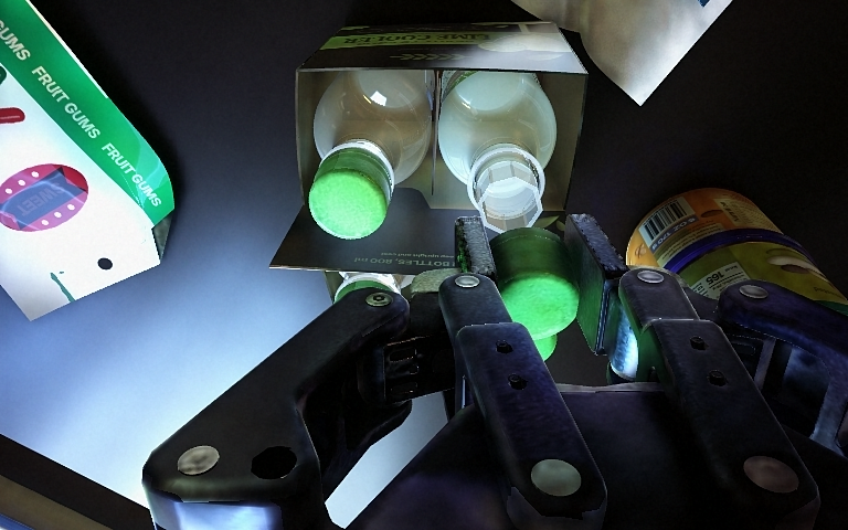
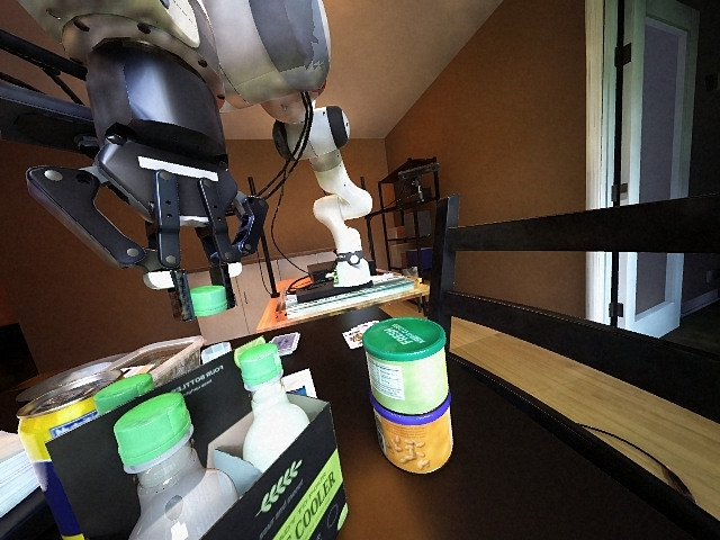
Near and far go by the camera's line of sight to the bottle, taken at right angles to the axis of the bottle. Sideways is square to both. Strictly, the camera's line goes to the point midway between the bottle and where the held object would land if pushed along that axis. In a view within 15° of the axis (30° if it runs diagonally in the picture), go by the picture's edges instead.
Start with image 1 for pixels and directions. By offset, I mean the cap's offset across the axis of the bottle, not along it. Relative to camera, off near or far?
Far
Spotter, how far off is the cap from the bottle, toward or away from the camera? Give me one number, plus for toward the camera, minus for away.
-2 mm
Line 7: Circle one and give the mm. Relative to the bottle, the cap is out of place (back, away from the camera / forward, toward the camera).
Back, away from the camera, 2 mm
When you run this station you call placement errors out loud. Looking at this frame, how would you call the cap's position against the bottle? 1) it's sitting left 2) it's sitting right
2
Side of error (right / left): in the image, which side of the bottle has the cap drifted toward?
Right
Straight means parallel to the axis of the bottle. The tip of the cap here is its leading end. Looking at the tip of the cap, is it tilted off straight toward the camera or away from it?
Toward
